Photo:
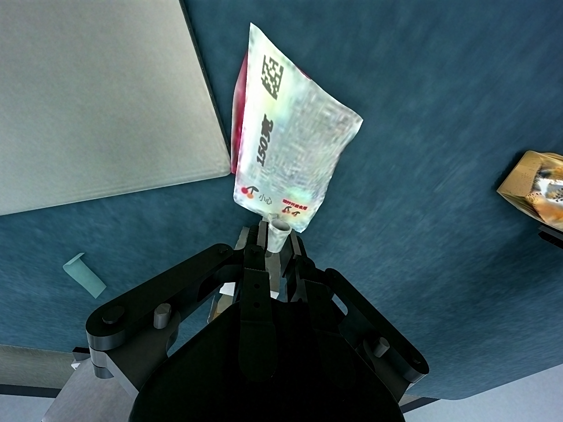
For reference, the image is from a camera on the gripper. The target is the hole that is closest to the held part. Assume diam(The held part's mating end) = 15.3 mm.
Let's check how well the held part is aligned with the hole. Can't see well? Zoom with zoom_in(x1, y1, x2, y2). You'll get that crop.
zoom_in(220, 200, 320, 300)
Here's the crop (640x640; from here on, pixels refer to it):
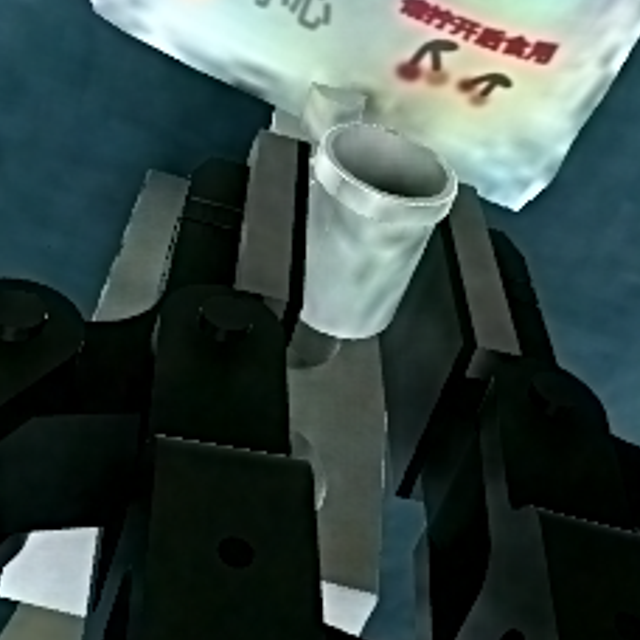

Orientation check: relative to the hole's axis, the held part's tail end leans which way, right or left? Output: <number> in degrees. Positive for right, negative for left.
-2

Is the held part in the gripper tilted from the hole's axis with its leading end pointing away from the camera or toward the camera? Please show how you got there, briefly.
If it were straight, the held part would be seen about 49° from end-on
It's seen about 55° from end-on
Its tail end leans 55 - 49 = 6° away from the camera, so its leading end points toward the camera
Answer: toward
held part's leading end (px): (334, 305)
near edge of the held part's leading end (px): (320, 338)
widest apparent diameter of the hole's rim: 136 px
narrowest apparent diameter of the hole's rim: 109 px
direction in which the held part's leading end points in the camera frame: [-0.32, 0.86, 0.40]
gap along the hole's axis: 32.3 mm
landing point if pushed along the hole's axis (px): (262, 470)
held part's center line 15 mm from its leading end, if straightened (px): (373, 215)
